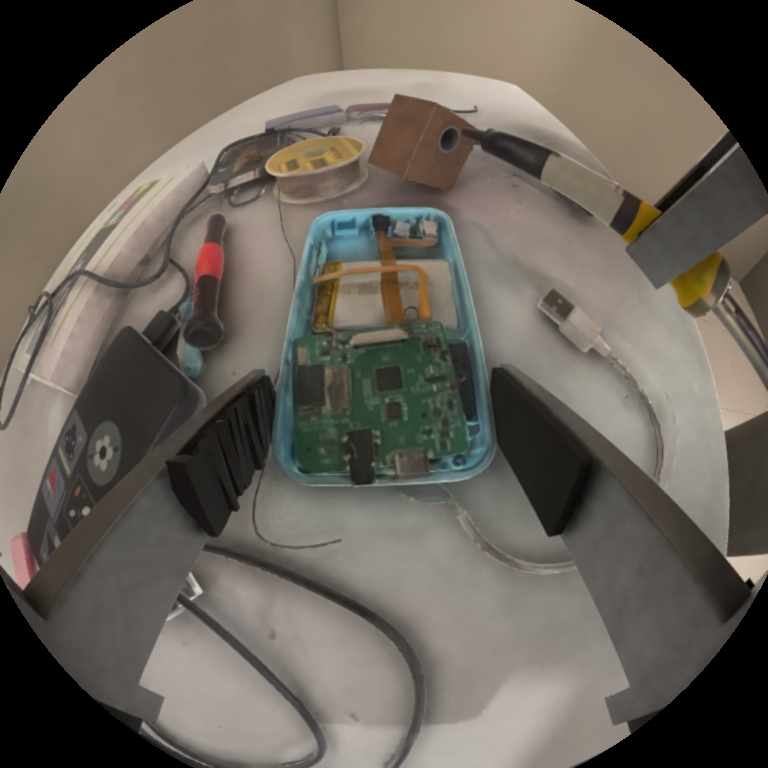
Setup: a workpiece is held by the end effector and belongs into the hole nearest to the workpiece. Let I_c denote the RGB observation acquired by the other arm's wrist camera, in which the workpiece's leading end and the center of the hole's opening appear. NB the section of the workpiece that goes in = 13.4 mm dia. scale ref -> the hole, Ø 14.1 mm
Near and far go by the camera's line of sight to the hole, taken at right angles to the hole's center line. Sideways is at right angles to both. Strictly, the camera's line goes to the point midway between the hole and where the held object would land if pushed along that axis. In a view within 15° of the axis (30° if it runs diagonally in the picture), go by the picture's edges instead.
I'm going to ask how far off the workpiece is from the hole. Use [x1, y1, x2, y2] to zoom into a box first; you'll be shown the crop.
[420, 50, 570, 200]
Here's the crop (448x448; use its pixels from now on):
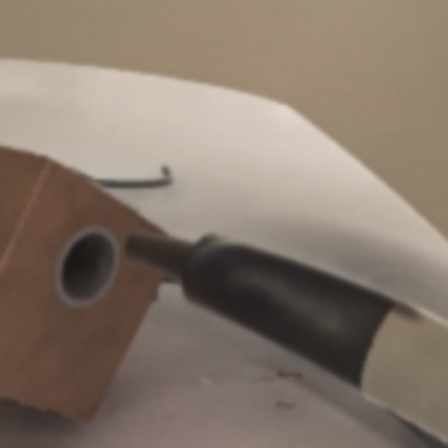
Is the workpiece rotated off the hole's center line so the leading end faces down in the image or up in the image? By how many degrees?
down, 3°
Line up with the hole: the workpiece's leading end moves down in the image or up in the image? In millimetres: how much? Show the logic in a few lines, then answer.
Leading end at (134, 244), hole at (88, 267)
Gap along the axis ≈ 10.6 mm
Pushed straight in, it lands at (86, 227)
Its miss has a component of 36.9 px up in the image
Scale that way ≈ 5.14 px/mm
Offset = 36.9 / 5.14 = 7.2 mm
=> down, 7.2 mm
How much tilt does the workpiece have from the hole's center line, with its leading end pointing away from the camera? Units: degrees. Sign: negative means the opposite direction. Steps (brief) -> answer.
If it were straight, the workpiece would be seen about 55° from end-on
It's seen about 61° from end-on
Its tail end leans 61 - 55 = 6° away from the camera, so its leading end points toward the camera
=> -6
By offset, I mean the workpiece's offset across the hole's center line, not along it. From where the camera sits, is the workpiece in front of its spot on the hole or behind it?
in front
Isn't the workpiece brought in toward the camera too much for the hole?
Yes
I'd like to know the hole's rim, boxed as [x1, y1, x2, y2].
[61, 232, 114, 301]
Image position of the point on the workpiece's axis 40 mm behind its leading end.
(357, 334)
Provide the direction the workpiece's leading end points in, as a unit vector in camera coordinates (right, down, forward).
[-0.71, -0.63, 0.31]
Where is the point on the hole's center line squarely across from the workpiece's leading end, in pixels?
(135, 286)
